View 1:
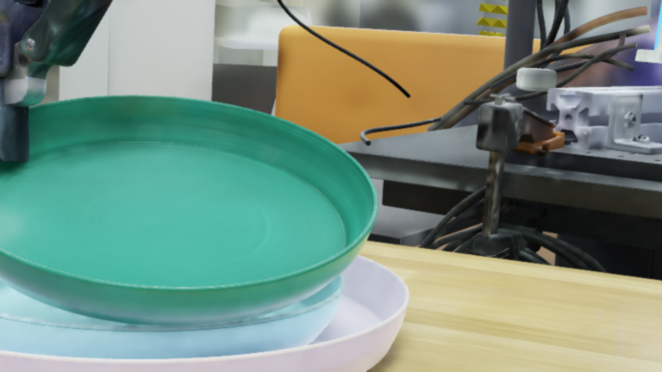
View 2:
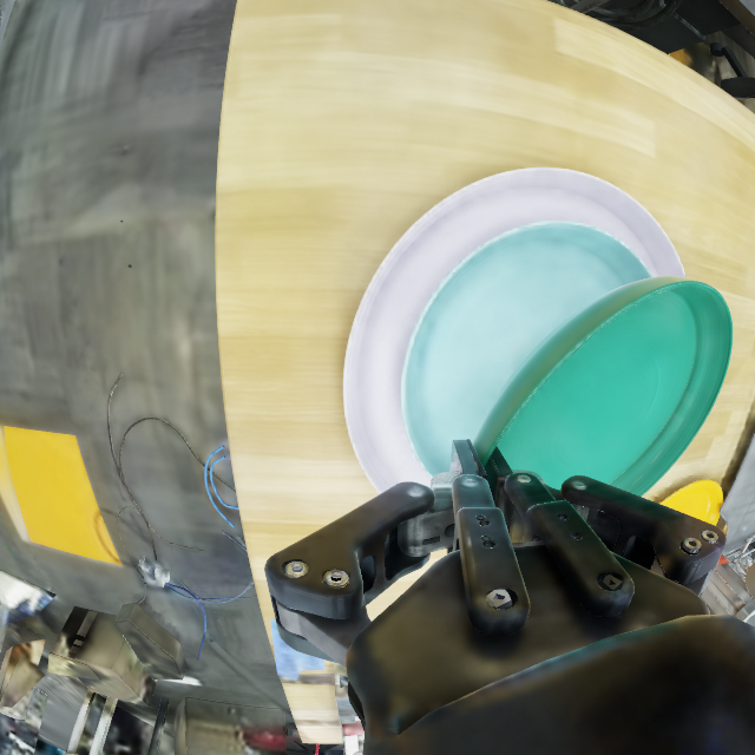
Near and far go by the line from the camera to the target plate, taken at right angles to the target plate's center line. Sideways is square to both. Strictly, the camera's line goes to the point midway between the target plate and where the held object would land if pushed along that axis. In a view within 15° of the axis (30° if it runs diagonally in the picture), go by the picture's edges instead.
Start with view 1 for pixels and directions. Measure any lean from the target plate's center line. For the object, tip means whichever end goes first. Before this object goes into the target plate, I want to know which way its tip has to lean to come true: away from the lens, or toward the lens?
Toward the lens

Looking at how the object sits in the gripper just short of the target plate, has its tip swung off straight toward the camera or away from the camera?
Its tip has swung 17° away from the camera.

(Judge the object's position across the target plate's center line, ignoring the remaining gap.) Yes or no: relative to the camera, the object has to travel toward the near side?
No

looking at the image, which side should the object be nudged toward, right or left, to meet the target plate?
left

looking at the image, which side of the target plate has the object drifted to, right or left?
right
